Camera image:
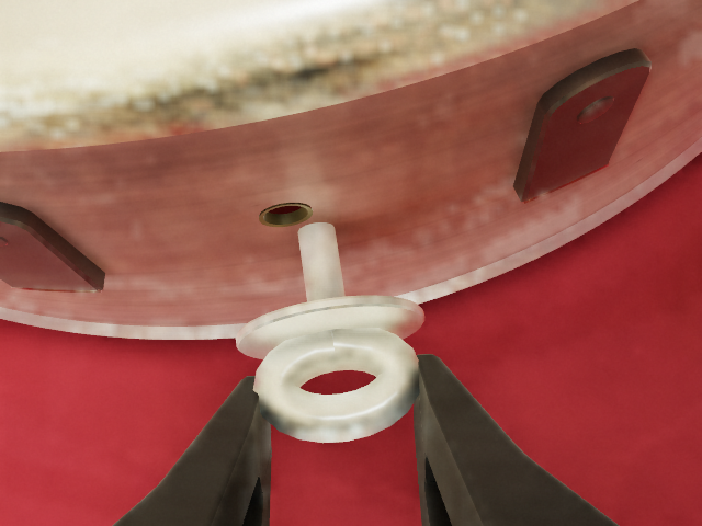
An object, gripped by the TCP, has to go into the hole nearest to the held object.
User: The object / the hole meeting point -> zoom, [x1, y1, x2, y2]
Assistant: [130, 160, 460, 490]
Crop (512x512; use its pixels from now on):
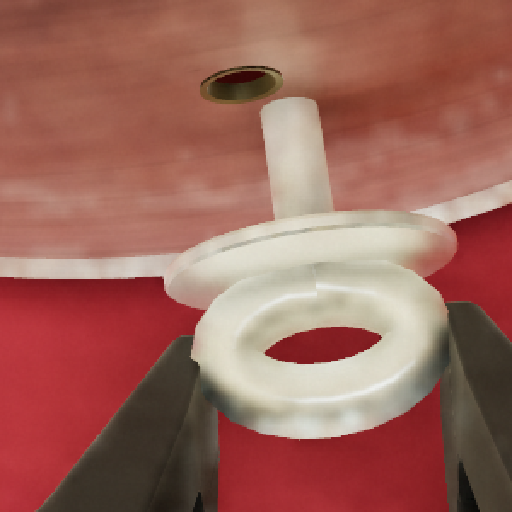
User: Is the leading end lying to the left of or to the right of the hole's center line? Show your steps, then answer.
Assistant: Leading end at [289, 108], hole at [241, 87]
Gap along the axis ≈ 1.3 mm
Pushed straight in, it lands at [286, 96]
Its miss has a component of 43.0 px right
Scale that way ≈ 10.47 px/mm
Offset = 43.0 / 10.47 = 4.1 mm
Final answer: Right
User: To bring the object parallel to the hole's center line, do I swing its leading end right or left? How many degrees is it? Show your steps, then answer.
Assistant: Leading end at [289, 108]
30 mm back along its center line: [333, 418]
If it were straight, that would be at [340, 417]
The difference has a component of 6.5 px left
At about 11.32 px/mm, that's 6.5 / 11.32 = 0.6 mm
Its rear end leans asin(0.6 / 30) = 1° that way, so its leading end points right
Final answer: Left, 1°
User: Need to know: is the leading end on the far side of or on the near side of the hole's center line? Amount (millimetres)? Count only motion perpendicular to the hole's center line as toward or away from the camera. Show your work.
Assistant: Leading end at [289, 108], hole at [241, 87]
Gap along the axis ≈ 1.3 mm
Pushed straight in, it lands at [286, 96]
Its miss has a component of 15.3 px to the far side
Scale that way ≈ 4.12 px/mm
Offset = 15.3 / 4.12 = 3.7 mm
Final answer: Far side, 3.7 mm
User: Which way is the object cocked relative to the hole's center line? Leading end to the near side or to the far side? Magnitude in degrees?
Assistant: Far side, 1°
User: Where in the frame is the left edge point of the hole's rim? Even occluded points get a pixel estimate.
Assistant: [208, 92]
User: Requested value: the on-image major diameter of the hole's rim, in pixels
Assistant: 66 px
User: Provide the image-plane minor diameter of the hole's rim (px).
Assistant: 26 px
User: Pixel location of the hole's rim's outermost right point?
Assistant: [275, 82]
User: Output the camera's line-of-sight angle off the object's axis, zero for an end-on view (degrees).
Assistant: 67°
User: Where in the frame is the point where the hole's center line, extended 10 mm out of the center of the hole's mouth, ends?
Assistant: [257, 186]
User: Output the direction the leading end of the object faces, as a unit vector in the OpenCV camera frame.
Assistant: [-0.15, -0.93, 0.34]
